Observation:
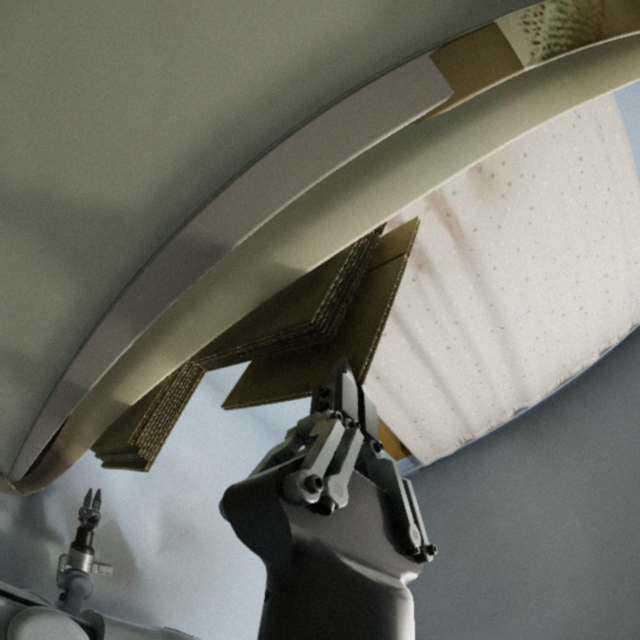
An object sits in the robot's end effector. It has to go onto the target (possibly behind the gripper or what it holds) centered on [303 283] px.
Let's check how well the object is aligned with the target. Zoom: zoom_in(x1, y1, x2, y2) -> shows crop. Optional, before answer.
zoom_in(120, 90, 500, 470)
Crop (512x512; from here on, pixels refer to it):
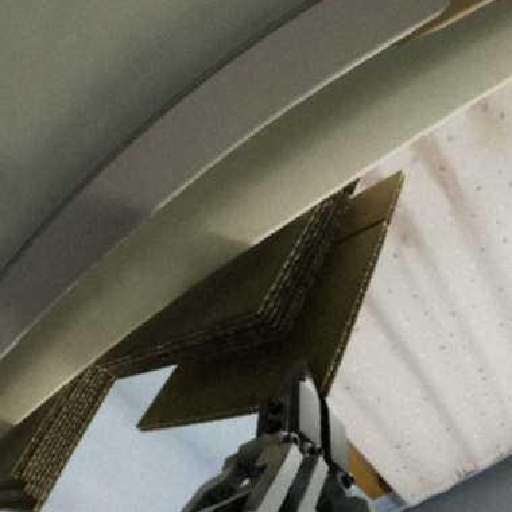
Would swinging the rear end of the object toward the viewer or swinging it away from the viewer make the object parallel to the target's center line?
Away
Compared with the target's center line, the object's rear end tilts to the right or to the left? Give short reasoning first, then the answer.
Leading end at (273, 291)
10 mm back along its center line: (282, 301)
If it were straight, that would be at (282, 301)
The difference has a component of 0.5 px to the right
At about 1.41 px/mm, that's 0.5 / 1.41 = 0.4 mm
Its rear end leans asin(0.4 / 10) = 2° that way, so its leading end points to the left
So: Right
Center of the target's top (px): (247, 260)
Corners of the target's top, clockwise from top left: (230, 227), (372, 153), (286, 339), (116, 380)
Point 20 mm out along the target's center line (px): (263, 279)
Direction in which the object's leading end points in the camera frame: [-0.64, -0.69, -0.33]
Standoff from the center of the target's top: 20.3 mm
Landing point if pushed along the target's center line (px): (256, 270)
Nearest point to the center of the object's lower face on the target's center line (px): (263, 280)
